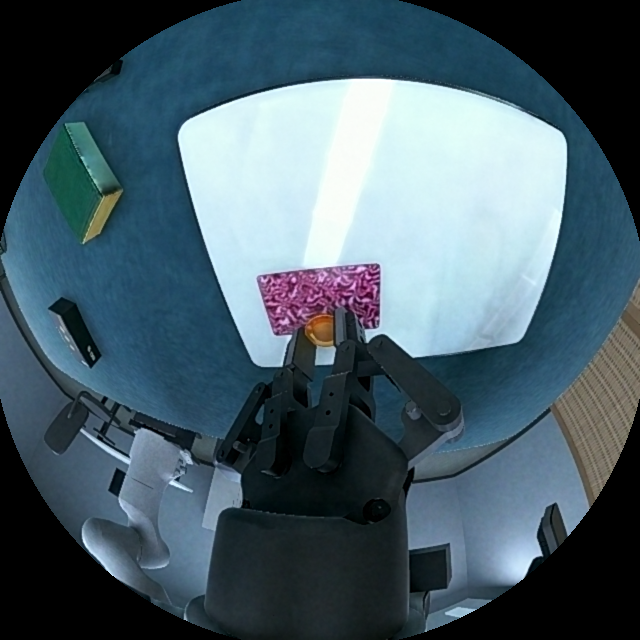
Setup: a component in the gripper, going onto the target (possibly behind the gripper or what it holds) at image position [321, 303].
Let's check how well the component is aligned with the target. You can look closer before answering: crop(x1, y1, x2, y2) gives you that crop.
crop(240, 210, 460, 430)
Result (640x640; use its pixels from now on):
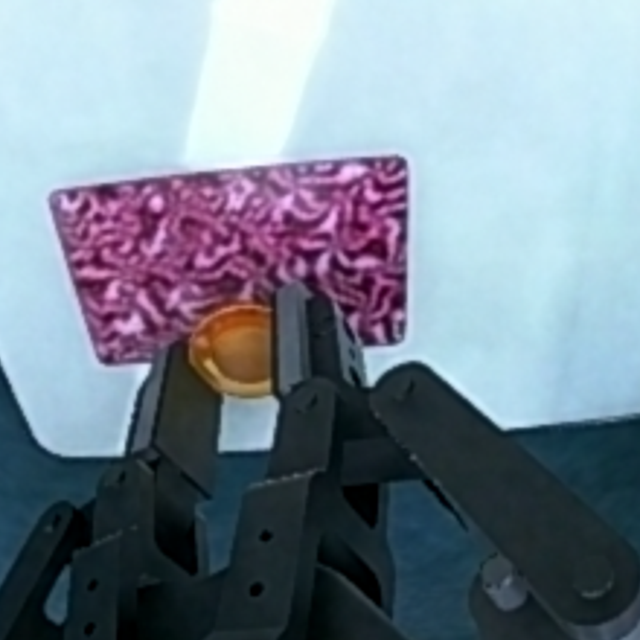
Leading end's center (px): (249, 344)
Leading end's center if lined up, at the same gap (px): (234, 297)
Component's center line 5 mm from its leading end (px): (248, 357)
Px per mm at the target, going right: 3.9
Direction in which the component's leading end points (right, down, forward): [0.05, -0.62, 0.78]
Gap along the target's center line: 11 mm
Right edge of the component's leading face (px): (307, 347)

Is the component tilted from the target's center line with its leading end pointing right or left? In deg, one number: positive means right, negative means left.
0
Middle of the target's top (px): (236, 271)
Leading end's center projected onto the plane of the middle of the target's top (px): (250, 317)

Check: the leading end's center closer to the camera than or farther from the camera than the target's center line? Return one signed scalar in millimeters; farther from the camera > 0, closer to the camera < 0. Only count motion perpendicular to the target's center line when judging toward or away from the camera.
14
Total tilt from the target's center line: 1 degree
